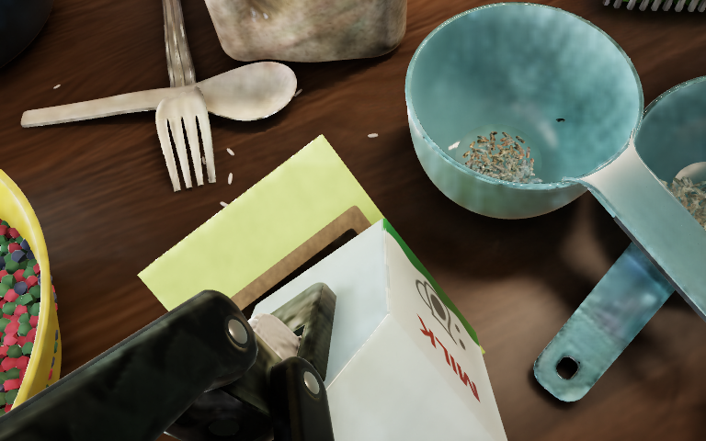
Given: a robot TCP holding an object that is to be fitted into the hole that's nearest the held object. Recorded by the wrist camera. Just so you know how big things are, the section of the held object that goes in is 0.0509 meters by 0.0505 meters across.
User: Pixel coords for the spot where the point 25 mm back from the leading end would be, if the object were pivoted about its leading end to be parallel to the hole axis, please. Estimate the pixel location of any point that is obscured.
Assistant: (378,345)
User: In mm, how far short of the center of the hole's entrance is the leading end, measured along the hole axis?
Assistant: 10 mm
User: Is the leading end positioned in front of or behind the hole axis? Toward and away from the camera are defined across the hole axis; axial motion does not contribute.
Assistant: in front
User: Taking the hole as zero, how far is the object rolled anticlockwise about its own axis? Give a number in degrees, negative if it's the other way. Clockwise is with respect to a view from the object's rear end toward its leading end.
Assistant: +1
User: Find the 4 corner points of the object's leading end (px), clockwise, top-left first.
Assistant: (254,304), (385,215), (477,332), (350,408)
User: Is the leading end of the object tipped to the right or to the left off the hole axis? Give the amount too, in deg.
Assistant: right, 11°
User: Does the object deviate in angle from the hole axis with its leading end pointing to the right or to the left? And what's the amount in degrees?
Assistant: right, 11°
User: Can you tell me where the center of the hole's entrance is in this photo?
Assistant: (335,337)
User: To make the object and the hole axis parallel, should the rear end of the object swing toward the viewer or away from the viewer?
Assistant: toward
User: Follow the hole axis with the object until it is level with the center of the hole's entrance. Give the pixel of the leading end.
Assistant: (362,310)
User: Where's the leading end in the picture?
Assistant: (366,319)
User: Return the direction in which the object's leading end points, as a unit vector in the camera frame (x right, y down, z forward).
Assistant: [0.02, -0.37, 0.93]
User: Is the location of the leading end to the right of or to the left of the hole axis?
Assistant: right
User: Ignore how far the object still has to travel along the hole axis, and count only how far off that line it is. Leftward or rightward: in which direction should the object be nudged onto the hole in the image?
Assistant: Leftward
